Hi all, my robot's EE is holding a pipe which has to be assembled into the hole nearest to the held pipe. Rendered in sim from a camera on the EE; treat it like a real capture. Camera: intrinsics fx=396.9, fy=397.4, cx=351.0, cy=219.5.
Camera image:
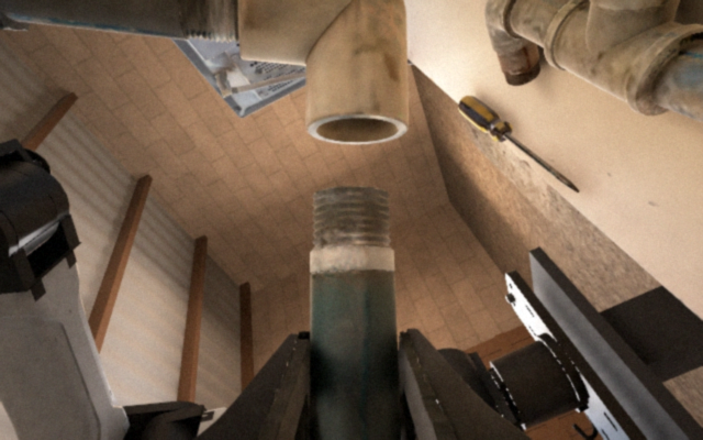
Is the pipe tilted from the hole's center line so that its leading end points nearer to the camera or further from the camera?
Further

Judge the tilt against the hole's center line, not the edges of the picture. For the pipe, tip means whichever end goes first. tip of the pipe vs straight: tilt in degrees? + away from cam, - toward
+7°

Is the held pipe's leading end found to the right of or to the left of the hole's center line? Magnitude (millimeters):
Left, 1.8 mm

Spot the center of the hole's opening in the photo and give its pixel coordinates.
(357, 131)

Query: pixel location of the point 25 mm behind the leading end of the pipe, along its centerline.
(352, 293)

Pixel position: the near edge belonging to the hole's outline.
(357, 118)

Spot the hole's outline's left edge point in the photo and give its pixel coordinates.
(317, 131)

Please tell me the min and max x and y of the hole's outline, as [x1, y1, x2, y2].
[317, 118, 396, 141]

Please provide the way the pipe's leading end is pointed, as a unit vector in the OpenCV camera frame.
[-0.02, -0.98, 0.19]

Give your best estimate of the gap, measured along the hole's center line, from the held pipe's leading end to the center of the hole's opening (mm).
17.6 mm

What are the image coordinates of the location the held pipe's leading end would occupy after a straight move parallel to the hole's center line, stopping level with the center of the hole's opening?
(350, 129)
